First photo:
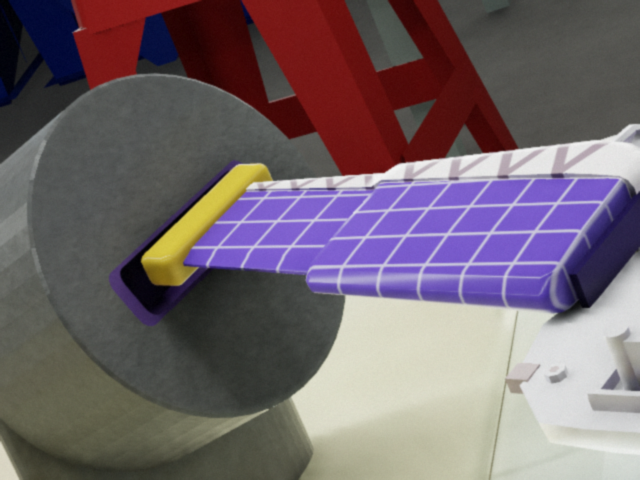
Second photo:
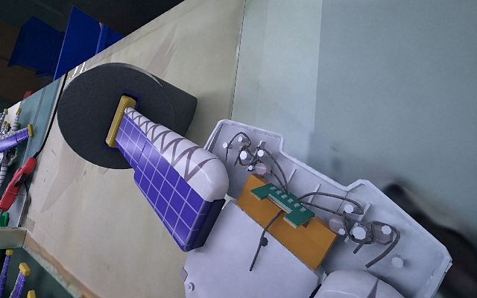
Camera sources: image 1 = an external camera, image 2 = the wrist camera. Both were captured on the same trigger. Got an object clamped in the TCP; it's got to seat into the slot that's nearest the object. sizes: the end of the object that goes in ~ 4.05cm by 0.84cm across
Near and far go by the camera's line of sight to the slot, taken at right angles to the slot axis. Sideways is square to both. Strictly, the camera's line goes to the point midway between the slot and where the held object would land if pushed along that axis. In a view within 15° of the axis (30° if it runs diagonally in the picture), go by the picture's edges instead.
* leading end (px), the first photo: (194, 223)
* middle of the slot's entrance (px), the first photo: (194, 241)
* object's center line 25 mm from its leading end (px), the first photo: (274, 223)
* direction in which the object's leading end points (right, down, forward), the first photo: [-0.76, 0.00, 0.65]
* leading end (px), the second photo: (118, 119)
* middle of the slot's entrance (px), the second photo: (121, 121)
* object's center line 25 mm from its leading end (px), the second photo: (131, 132)
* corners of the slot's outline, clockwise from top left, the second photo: (123, 91), (141, 99), (120, 149), (102, 144)
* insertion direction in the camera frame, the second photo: [-0.38, -0.36, 0.85]
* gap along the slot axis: 0.0026 m
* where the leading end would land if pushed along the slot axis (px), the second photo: (118, 118)
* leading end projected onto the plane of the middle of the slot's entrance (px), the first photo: (188, 227)

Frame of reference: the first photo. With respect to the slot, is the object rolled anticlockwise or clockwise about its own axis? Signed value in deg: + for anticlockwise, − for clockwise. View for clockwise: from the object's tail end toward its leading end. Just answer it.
0.9

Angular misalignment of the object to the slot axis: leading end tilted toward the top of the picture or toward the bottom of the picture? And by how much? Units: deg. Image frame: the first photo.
24.4° up

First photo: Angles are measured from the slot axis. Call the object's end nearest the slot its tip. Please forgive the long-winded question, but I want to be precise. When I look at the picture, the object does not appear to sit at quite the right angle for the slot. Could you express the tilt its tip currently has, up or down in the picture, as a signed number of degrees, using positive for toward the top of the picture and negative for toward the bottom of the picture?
+24.4°

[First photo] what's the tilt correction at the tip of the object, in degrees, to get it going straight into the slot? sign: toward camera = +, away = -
-3.3°

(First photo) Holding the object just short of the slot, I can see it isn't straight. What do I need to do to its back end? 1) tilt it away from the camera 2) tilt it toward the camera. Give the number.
2

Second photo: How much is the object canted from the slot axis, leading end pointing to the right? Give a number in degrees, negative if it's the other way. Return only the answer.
-24.3

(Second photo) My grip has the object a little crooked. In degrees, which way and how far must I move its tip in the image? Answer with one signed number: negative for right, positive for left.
-24.3°
